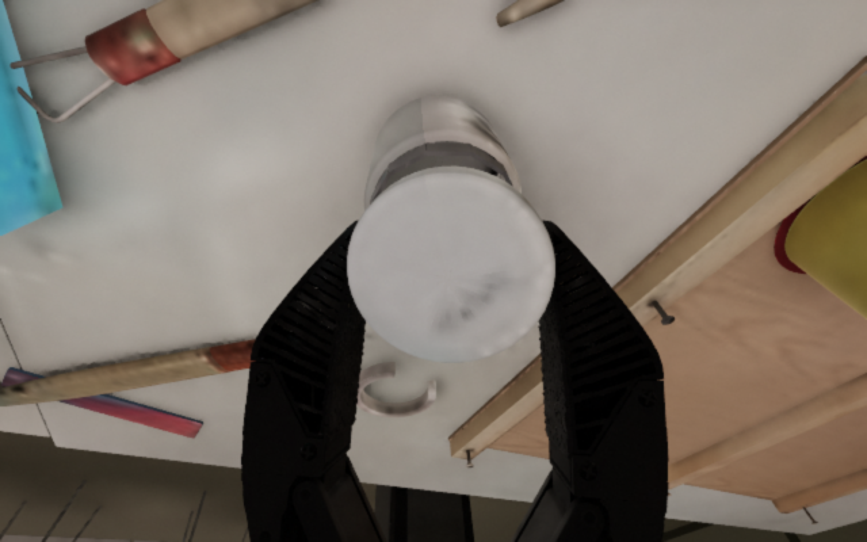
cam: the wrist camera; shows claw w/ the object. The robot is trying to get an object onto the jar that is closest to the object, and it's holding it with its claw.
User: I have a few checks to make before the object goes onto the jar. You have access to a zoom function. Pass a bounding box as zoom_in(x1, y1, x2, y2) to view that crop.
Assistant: zoom_in(270, 110, 570, 410)
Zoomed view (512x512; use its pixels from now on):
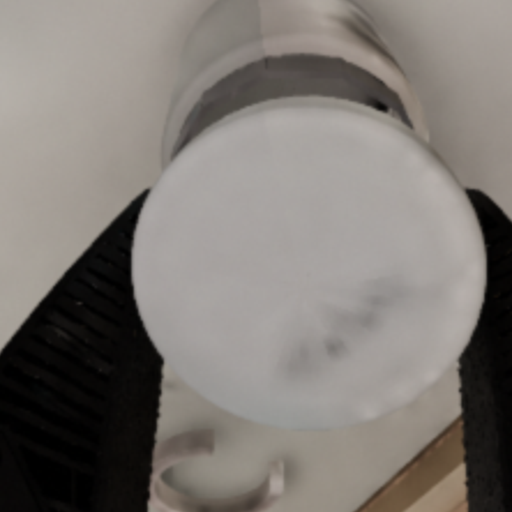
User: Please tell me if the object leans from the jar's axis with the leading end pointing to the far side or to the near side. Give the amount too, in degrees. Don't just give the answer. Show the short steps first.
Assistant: If it were straight, the object would be seen about 39° from end-on
It's seen about 23° from end-on
Its rear end leans 39 - 23 = 16° to the near side, so its leading end points to the far side
Final answer: far side, 16 deg
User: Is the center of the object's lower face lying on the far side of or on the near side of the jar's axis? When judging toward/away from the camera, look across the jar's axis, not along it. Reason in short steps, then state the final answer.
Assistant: Leading end at (306, 264), jar at (299, 194)
Gap along the axis ≈ 20.1 mm
Pushed straight on, it lands at (298, 203)
Its miss has a component of 8.9 px to the far side
Scale that way ≈ 4.09 px/mm
Offset = 8.9 / 4.09 = 2.2 mm
Final answer: far side
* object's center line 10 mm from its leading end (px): (304, 288)
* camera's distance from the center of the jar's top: 12.3 cm
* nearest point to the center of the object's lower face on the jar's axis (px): (307, 255)
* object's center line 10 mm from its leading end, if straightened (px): (312, 301)
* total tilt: 18 deg
